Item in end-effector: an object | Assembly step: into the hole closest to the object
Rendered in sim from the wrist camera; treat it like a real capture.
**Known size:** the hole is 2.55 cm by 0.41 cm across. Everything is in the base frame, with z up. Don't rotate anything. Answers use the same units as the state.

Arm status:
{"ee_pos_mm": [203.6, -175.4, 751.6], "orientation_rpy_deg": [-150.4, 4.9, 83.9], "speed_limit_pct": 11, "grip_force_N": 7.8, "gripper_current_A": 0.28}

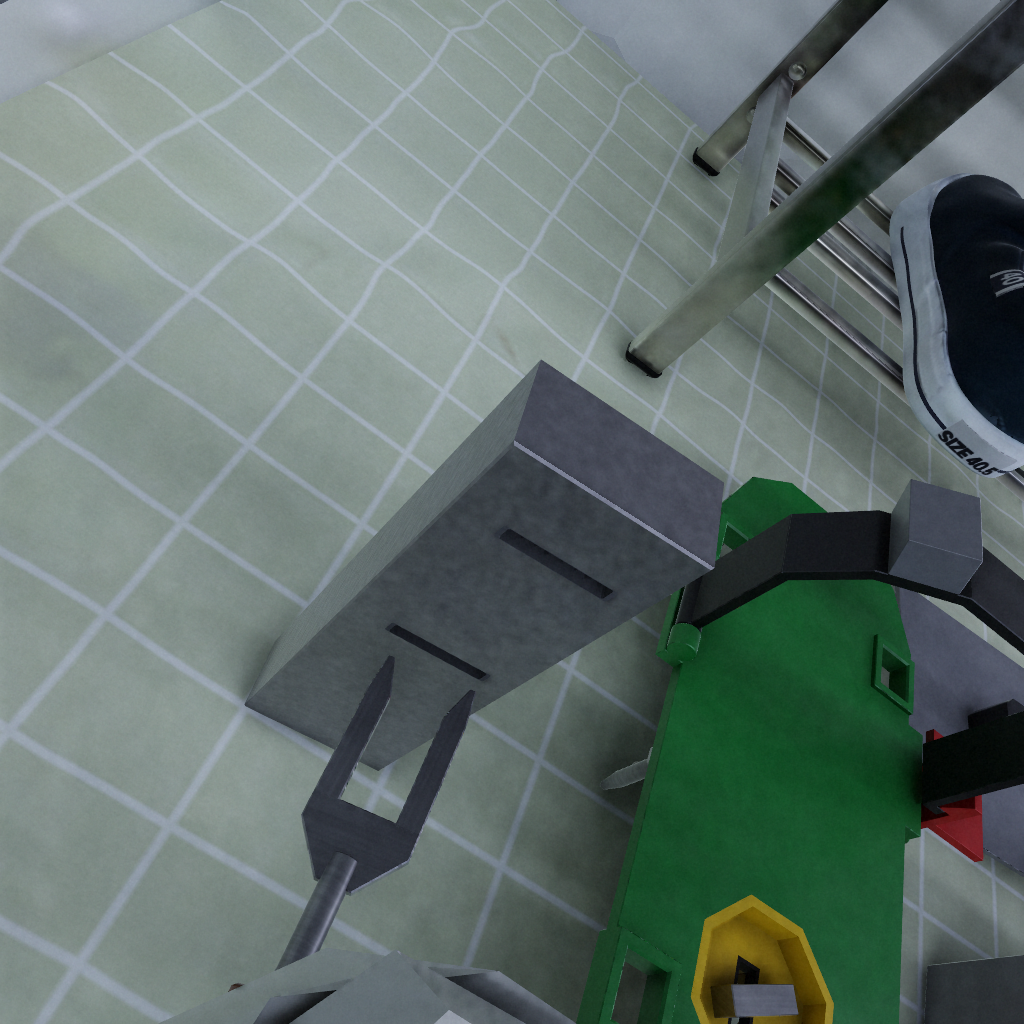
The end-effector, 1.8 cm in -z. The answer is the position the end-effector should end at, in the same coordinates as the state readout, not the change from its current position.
[203.6, -175.4, 733.6]
